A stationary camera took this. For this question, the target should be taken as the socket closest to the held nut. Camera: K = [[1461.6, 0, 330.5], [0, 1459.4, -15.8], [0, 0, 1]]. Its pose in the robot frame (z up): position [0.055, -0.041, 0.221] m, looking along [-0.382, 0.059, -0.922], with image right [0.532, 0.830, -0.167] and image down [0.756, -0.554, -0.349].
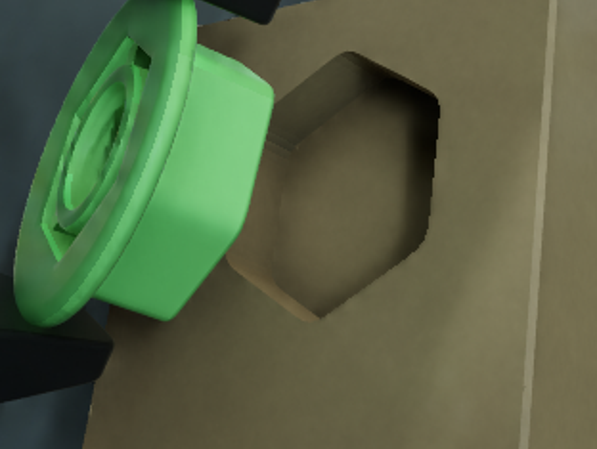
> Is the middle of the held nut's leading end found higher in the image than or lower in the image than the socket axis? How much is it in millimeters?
5.9 mm lower

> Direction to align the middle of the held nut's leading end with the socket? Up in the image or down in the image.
up

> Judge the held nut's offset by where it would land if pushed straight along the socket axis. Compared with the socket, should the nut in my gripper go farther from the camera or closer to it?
It should go closer to the camera.

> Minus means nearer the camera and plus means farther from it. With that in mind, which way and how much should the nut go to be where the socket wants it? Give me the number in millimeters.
-4.6 mm

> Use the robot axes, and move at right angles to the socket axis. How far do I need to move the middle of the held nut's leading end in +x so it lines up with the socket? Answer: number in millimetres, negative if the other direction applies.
0.7

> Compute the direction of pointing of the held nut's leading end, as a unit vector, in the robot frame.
[0.61, 0.51, -0.61]
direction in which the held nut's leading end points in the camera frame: [0.85, 0.39, 0.36]
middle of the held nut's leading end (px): (205, 187)
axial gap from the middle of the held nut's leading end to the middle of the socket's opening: 10.3 mm
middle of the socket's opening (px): (328, 181)
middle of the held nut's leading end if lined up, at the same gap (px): (262, 146)

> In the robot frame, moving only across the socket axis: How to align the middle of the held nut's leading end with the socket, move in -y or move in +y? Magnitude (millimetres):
6.9 mm +y

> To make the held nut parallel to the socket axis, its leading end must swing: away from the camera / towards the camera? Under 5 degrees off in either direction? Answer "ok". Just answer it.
away

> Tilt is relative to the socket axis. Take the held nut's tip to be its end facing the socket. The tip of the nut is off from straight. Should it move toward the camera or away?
away
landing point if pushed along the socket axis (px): (273, 219)
